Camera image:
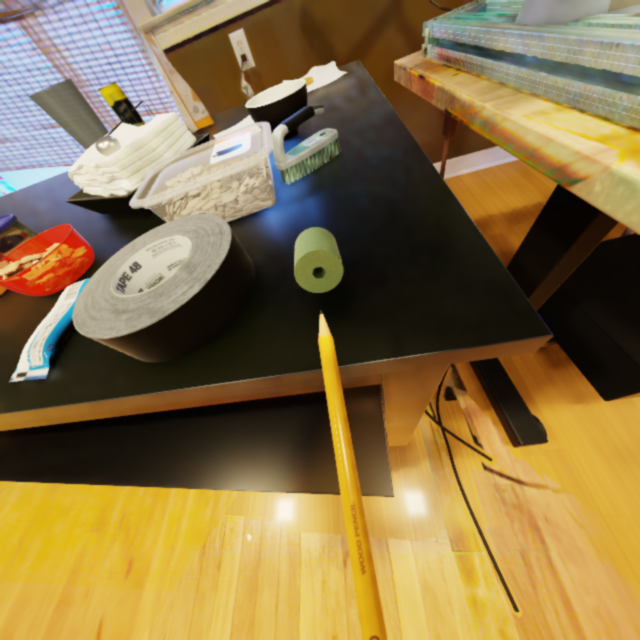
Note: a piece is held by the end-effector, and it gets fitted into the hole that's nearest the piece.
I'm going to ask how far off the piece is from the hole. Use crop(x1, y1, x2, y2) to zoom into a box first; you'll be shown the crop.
crop(240, 250, 370, 380)
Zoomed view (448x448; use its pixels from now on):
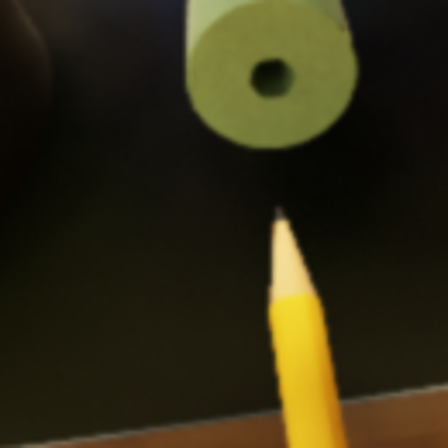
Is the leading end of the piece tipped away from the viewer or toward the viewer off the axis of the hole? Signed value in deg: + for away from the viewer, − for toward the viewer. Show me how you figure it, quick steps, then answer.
If it were straight, the piece would be seen about 40° from end-on
It's seen about 60° from end-on
Its back end leans 60 - 40 = 20° away from the viewer, so its leading end points toward the viewer
=> -20
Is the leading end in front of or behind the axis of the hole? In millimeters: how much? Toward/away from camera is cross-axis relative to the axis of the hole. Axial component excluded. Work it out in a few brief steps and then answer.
Leading end at (278, 207), hole at (272, 78)
Gap along the axis ≈ 45.6 mm
Pushed straight in, it lands at (261, 63)
Its miss has a component of 16.3 px toward the viewer
Scale that way ≈ 4.36 px/mm
Offset = 16.3 / 4.36 = 3.7 mm
=> In front, 3.7 mm
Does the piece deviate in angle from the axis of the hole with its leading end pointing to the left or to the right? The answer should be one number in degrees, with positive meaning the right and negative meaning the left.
-2
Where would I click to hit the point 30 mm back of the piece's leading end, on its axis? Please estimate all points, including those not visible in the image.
(308, 389)
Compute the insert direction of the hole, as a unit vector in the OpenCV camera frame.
[-0.07, -0.67, 0.74]
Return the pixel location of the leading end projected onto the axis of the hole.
(291, 223)
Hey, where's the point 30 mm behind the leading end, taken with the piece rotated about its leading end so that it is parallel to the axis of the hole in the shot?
(295, 353)
